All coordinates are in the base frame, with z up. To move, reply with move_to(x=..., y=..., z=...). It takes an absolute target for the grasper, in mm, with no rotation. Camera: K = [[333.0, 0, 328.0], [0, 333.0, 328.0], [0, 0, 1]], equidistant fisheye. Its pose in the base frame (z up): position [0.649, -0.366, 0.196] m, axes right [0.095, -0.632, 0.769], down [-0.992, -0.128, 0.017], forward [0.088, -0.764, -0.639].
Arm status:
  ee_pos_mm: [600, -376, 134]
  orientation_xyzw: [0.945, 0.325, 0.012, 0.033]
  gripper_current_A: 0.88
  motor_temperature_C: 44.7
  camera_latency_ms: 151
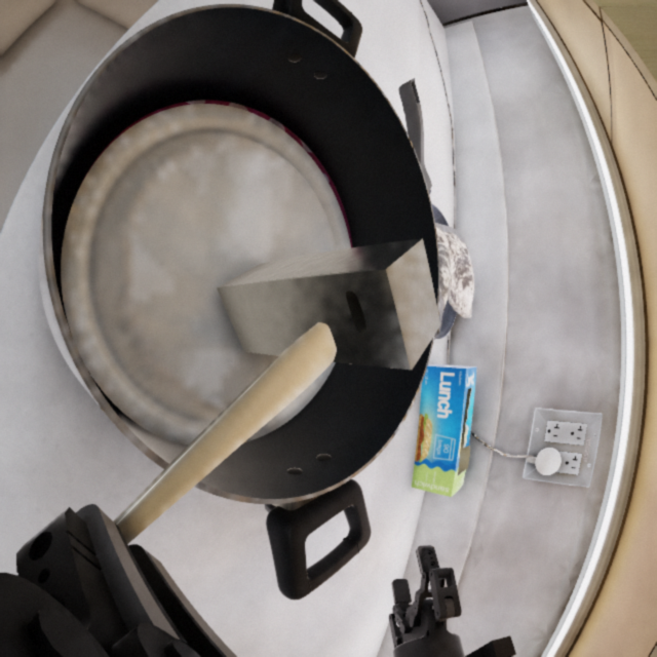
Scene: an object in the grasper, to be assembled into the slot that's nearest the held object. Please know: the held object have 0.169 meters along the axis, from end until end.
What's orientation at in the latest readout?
[0.945, 0.325, 0.012, 0.033]
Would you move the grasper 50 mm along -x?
move_to(x=550, y=-376, z=134)
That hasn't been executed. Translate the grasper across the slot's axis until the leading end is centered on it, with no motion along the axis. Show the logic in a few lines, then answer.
Now at [600, -376, 134]
Move by [-2, -2, -5]
x: 600 - 2 = 598
y: -376 - 2 = -378
z: 134 - 5 = 129
Answer: move_to(x=598, y=-378, z=129)
